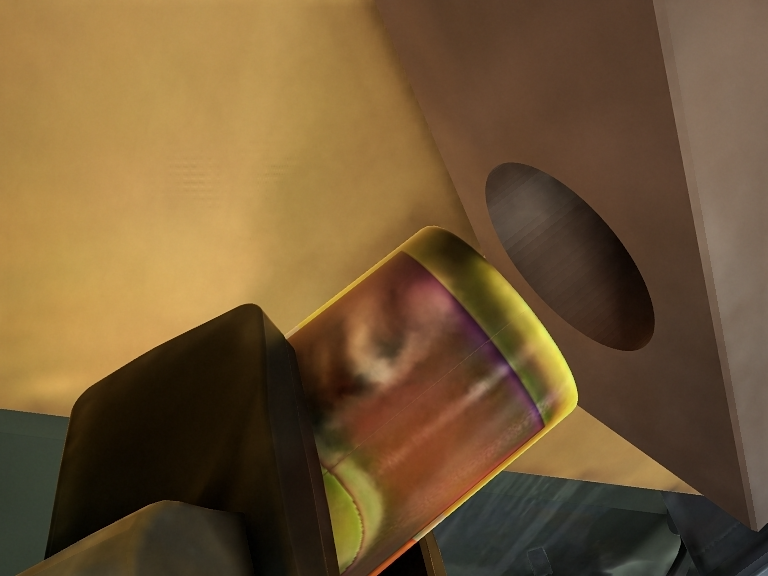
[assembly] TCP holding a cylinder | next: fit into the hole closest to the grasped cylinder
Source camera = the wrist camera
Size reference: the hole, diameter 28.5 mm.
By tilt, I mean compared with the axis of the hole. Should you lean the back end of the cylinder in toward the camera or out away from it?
toward
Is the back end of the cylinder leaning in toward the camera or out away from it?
away
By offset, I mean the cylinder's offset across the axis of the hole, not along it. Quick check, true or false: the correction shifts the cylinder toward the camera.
False
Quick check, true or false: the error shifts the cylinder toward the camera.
True
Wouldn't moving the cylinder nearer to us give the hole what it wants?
No
